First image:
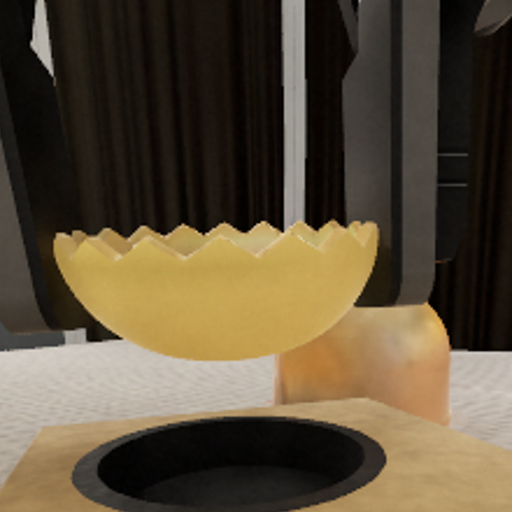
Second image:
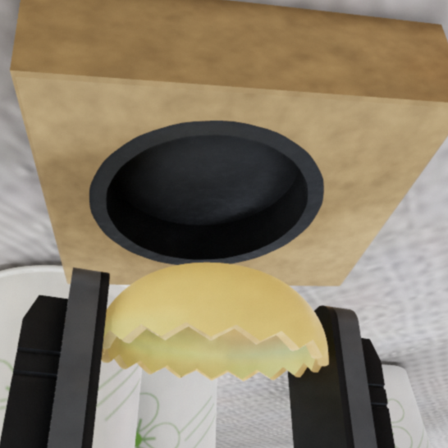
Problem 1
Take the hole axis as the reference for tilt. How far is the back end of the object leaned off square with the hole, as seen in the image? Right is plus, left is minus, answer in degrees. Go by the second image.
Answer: -7°

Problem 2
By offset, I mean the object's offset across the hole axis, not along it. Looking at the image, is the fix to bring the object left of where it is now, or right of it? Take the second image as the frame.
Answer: The fix is to bring it left.

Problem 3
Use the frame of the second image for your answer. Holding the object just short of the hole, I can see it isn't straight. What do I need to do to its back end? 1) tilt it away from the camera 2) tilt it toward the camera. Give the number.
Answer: 2
